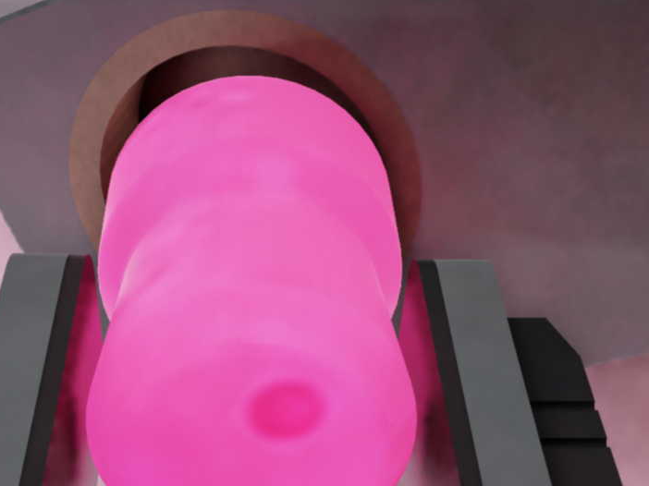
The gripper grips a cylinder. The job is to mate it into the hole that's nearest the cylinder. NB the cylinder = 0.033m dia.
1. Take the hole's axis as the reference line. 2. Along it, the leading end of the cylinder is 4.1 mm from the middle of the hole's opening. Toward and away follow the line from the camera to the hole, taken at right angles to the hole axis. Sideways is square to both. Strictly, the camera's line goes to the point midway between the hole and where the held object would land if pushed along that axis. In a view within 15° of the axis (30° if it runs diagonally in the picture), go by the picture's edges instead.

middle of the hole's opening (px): [241, 190]
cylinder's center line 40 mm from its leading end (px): [251, 405]
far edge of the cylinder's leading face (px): [202, 313]
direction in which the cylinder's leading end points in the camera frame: [-0.03, -0.56, 0.83]
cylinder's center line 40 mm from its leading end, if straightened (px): [165, 398]
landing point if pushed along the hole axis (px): [256, 190]
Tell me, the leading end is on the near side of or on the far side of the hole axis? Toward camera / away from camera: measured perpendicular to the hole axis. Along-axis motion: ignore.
near side
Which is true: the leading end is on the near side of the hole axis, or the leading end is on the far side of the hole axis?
near side
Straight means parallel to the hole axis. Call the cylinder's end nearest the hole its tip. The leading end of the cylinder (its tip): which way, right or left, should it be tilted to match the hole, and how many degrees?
Right, 10°
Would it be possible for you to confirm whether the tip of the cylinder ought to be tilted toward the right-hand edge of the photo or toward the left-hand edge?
It ought to be tilted toward the right-hand edge.
